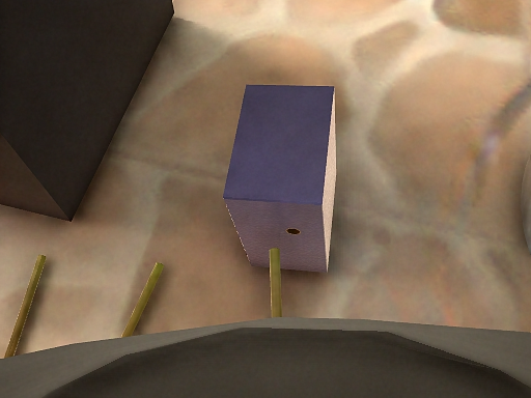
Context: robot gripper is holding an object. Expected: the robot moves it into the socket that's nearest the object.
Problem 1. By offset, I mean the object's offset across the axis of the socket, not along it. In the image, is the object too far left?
Yes

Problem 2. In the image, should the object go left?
No

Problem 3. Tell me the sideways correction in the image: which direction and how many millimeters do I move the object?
Right, 5.9 mm

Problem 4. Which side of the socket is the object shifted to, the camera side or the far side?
The far side, 5.2 mm.

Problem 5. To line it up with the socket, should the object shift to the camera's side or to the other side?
the camera's side

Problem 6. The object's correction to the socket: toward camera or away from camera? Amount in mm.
Toward camera, 5.2 mm.

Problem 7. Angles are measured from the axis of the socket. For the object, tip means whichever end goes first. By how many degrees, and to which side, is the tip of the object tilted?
9° to the left
